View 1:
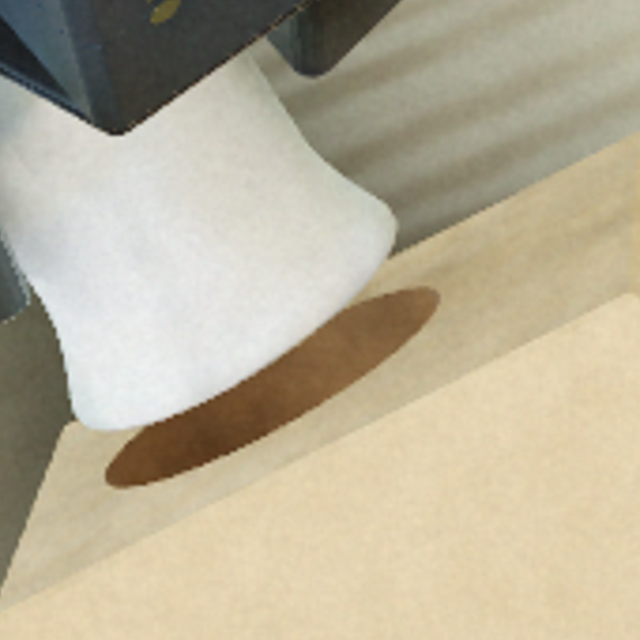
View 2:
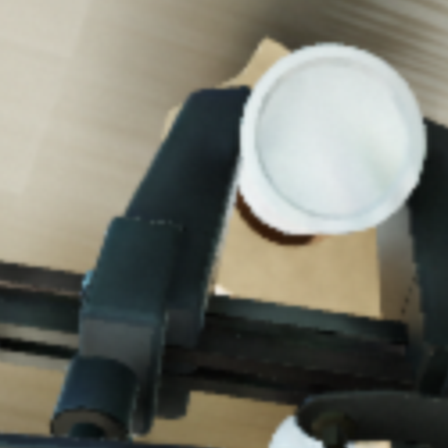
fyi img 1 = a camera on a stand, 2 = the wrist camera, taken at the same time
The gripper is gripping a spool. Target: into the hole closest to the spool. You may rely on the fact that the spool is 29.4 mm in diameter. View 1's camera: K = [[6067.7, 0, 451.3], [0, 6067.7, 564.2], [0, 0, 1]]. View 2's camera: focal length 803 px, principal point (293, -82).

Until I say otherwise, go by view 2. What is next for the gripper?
Tilt the spool's back end 5° to the right and 4° toward the top of the picture, pivoting on its leading end. Shift the spool 0.9 mm to the left and 1.8 mm toward the bottom of the picture. Then guide it straight in.
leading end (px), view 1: (239, 322)
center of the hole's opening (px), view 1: (271, 386)
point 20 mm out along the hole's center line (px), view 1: (147, 167)
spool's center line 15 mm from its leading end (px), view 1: (138, 166)
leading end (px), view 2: (303, 162)
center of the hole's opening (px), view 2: (295, 174)
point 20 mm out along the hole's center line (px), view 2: (311, 161)
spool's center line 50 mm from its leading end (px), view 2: (332, 136)
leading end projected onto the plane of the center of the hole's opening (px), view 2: (299, 166)
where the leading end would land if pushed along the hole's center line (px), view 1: (272, 380)
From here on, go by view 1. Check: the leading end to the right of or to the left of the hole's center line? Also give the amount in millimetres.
right, 0.3 mm
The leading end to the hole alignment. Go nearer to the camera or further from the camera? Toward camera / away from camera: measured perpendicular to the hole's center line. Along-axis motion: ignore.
nearer
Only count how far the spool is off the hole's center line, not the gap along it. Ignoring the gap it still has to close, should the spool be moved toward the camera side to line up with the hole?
Yes
